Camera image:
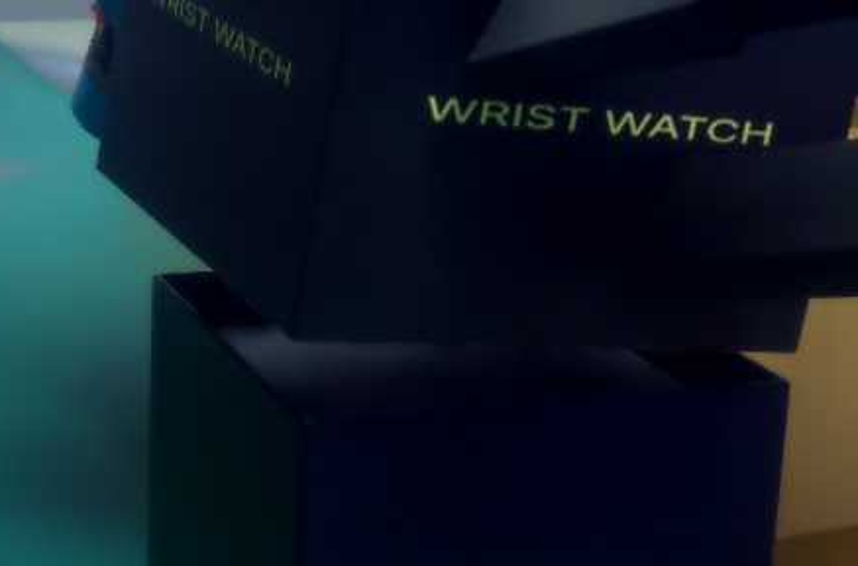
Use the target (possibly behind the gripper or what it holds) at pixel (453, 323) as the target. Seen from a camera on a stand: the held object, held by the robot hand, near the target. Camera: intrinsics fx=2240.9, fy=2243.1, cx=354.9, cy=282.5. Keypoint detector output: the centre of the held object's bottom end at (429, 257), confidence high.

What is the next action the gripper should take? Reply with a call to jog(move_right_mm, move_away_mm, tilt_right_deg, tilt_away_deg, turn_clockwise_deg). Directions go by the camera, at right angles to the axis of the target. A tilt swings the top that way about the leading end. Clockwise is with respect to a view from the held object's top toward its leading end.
jog(4.7, 11.8, -7, 0, 4)
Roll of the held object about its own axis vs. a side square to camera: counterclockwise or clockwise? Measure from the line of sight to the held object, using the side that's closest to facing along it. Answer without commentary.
Counterclockwise
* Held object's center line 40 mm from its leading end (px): (471, 30)
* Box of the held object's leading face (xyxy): [93, 169, 799, 354]
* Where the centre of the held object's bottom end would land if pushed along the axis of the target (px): (425, 341)
